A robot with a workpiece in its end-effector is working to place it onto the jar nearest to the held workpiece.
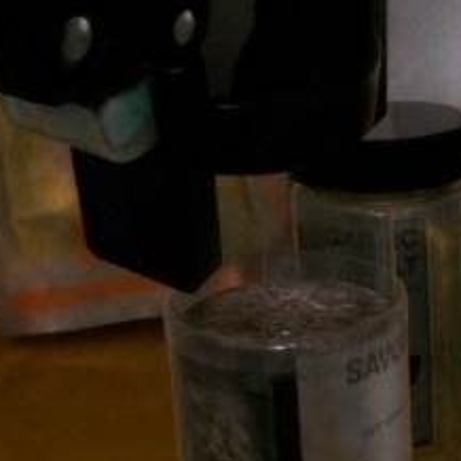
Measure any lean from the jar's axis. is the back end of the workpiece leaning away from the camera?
no
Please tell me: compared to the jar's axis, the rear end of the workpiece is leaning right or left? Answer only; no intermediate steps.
right
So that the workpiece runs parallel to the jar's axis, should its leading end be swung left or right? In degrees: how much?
right, 6 degrees
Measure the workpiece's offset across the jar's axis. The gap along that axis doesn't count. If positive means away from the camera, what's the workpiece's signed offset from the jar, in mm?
-13 mm
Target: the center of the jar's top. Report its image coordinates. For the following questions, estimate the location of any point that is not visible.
[284, 289]
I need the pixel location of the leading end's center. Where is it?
[234, 100]
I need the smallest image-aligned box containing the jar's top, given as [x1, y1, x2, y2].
[164, 249, 405, 339]
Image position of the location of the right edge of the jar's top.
[405, 281]
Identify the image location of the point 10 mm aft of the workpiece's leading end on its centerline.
[236, 44]
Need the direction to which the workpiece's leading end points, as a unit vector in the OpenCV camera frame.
[-0.05, 0.85, 0.52]
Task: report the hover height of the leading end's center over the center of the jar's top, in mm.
38 mm
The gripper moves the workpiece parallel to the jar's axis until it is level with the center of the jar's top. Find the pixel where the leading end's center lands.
[250, 319]
